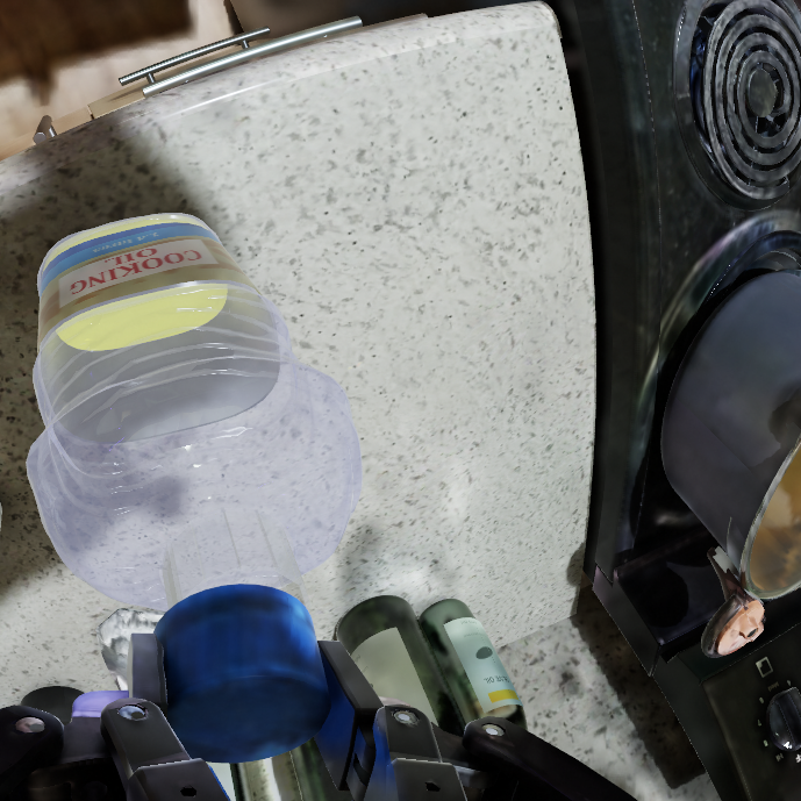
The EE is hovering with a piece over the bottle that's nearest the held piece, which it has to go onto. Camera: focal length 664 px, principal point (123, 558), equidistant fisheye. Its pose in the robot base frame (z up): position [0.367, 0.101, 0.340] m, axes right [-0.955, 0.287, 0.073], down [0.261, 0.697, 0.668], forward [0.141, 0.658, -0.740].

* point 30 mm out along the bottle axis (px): (267, 714)
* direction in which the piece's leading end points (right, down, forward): [-0.01, -0.73, 0.69]
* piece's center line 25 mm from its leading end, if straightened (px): (251, 715)
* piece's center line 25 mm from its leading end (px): (243, 720)
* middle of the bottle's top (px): (242, 617)
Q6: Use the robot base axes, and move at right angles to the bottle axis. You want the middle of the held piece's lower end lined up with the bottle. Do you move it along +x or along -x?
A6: -x
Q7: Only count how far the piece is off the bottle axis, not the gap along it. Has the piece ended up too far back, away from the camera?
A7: Yes
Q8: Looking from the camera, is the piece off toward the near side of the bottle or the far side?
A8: Far side
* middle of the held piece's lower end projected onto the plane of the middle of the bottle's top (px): (230, 629)
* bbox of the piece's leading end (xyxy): [151, 580, 311, 679]
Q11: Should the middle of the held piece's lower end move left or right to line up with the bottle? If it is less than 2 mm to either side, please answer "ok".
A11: right
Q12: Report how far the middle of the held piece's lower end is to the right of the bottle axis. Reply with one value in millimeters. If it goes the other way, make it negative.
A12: -4
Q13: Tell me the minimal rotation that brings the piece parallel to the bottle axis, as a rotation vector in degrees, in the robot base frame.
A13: [3, -5, 0]
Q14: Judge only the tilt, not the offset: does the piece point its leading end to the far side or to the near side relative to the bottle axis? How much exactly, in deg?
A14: near side, 3.2°
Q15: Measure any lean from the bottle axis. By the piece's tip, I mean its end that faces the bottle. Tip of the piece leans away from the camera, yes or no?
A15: No
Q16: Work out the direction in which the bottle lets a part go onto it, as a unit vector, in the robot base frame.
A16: [0.00, 0.00, -1.00]
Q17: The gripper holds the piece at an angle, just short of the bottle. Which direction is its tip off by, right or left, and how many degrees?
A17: Right, 4.9 degrees
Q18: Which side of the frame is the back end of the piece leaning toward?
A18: Left
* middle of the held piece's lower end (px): (232, 635)
